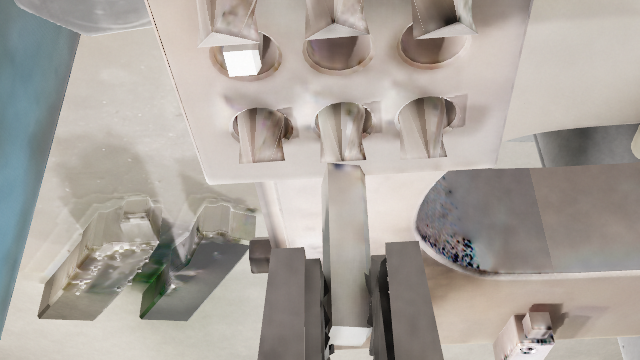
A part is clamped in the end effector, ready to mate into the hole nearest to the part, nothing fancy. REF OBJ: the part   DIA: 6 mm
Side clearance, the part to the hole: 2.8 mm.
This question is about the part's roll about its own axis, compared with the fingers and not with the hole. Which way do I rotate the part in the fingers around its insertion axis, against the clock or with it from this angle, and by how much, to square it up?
Against the clock, 14°
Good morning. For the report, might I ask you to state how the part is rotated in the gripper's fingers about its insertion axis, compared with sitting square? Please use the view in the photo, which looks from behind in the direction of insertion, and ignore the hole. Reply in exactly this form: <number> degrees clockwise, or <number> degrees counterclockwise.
14 degrees clockwise
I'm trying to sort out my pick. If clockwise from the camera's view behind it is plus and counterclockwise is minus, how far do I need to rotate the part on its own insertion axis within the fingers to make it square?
-14°
